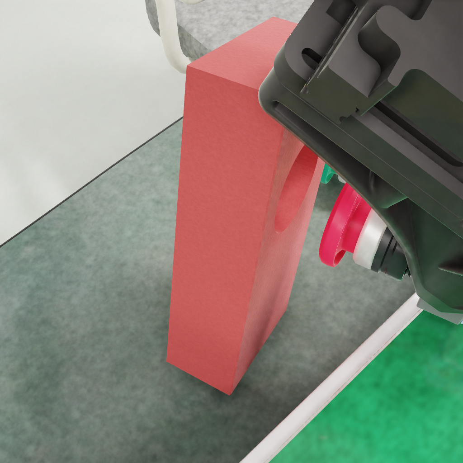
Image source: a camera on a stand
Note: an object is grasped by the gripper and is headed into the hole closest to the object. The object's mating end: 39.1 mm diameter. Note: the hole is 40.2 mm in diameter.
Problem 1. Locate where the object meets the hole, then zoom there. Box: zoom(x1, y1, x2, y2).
zoom(220, 110, 440, 330)
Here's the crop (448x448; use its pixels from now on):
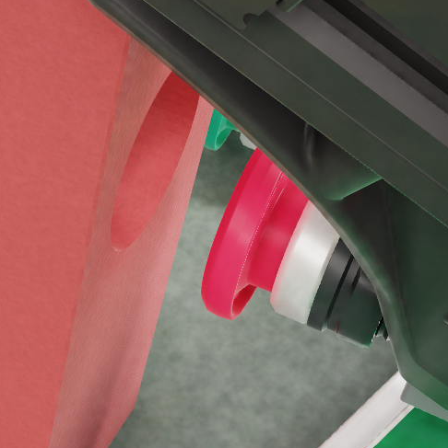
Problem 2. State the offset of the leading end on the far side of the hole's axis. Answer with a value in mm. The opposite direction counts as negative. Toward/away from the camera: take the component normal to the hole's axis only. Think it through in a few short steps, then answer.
Leading end at (233, 210), hole at (158, 153)
Gap along the axis ≈ 16.8 mm
Pushed straight in, it lands at (152, 177)
Its miss has a component of 4.1 px to the far side
Scale that way ≈ 1.18 px/mm
Offset = 4.1 / 1.18 = 3.5 mm
=> 3.5
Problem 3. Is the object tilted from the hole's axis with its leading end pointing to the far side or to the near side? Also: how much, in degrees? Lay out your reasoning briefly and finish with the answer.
If it were straight, the object would be seen about 81° from end-on
It's seen about 81° from end-on
Its tail end leans 81 - 81 = 0°
=> 0°
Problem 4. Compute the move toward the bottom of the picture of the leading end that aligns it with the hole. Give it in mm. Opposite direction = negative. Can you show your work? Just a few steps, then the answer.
Leading end at (233, 210), hole at (158, 153)
Gap along the axis ≈ 16.8 mm
Pushed straight in, it lands at (152, 177)
Its miss has a component of 24.6 px toward the bottom of the picture
Scale that way ≈ 5.25 px/mm
Offset = 24.6 / 5.25 = 4.7 mm
=> -4.7
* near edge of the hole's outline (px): (134, 142)
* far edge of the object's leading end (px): (247, 214)
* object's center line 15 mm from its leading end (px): (309, 240)
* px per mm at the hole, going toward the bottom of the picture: 5.3
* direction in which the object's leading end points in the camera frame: [-0.87, -0.39, 0.31]
